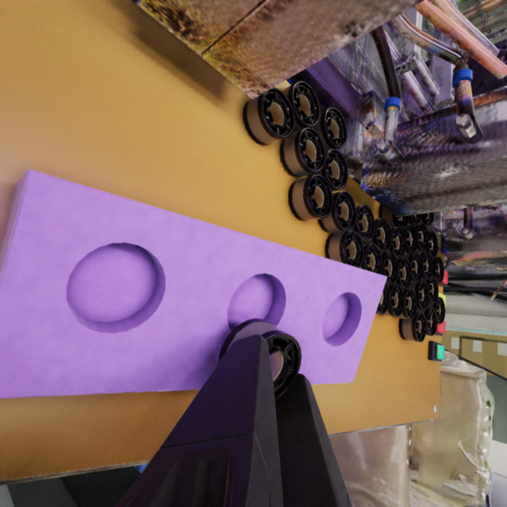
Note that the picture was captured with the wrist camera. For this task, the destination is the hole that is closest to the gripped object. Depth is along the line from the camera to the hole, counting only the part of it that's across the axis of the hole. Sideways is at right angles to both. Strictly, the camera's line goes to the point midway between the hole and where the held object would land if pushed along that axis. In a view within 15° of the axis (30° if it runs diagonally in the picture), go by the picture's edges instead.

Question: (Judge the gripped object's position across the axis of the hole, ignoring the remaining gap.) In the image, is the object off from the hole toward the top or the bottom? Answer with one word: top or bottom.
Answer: bottom

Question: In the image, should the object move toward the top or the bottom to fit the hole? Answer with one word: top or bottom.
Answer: top
